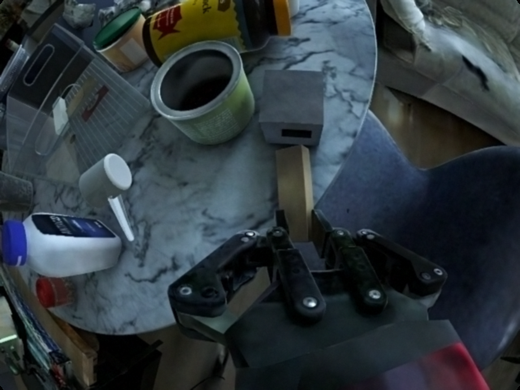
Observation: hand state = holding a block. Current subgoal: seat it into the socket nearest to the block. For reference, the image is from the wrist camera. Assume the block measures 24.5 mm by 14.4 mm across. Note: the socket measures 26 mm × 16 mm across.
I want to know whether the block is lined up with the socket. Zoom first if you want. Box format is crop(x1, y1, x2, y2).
crop(210, 50, 400, 240)
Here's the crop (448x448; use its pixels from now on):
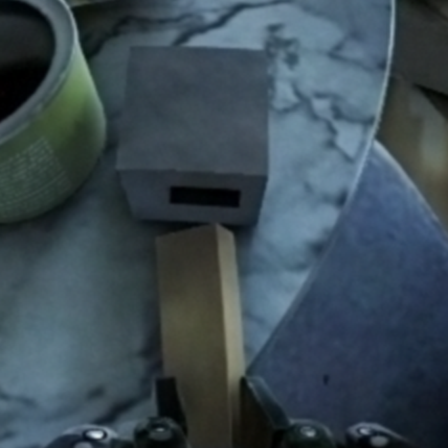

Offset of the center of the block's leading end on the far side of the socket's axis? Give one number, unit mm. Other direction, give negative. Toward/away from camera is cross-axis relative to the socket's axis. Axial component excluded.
2.8

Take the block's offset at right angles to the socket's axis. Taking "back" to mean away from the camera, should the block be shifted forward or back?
forward

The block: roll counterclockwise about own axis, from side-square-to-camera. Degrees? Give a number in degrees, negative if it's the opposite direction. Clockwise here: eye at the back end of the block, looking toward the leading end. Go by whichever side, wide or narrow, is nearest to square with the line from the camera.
27

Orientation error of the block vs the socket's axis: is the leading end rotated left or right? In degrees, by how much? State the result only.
Left, 8 degrees

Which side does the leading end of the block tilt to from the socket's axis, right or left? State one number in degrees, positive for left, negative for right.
8

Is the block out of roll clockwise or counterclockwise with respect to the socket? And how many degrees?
Counterclockwise, 27 degrees

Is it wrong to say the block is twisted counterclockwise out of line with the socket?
No
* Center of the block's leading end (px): (194, 234)
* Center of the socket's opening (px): (203, 197)
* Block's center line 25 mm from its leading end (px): (199, 303)
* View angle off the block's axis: 71 degrees
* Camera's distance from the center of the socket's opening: 18.9 cm
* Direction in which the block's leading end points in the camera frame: [-0.04, -0.99, 0.13]
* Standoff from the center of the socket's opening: 13.6 mm
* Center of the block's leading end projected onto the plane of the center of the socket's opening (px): (196, 199)
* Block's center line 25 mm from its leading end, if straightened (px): (189, 303)
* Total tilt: 8 degrees
